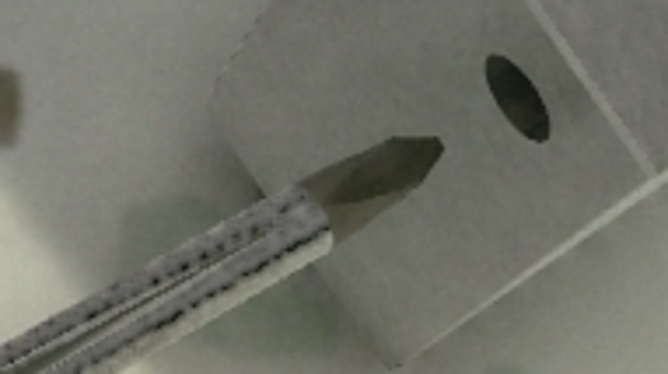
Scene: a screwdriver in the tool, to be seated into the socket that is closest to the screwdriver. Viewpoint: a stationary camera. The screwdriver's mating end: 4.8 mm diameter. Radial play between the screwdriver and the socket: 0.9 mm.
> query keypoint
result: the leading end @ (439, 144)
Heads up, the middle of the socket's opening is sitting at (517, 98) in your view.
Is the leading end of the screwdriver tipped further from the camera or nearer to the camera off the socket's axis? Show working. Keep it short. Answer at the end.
If it were straight, the screwdriver would be seen about 69° from end-on
It's seen about 61° from end-on
Its back end leans 69 - 61 = 8° nearer to the camera, so its leading end points further from the camera
Answer: further

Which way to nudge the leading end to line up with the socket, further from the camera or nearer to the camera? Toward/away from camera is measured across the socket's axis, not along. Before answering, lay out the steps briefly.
Leading end at (439, 144), socket at (517, 98)
Gap along the axis ≈ 3.3 mm
Pushed straight in, it lands at (480, 118)
Its miss has a component of 42.2 px further from the camera
Scale that way ≈ 6.05 px/mm
Offset = 42.2 / 6.05 = 7.0 mm
Answer: nearer

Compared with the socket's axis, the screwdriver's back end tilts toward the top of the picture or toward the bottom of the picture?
up

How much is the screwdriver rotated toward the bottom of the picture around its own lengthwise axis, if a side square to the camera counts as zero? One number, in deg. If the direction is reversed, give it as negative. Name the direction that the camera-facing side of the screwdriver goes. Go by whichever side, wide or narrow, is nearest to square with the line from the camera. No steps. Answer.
-6

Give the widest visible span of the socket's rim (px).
103

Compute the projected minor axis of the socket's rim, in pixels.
41

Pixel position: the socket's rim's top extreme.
(488, 55)

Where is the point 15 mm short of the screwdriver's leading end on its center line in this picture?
(247, 253)

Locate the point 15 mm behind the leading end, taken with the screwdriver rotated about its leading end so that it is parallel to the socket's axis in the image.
(242, 269)
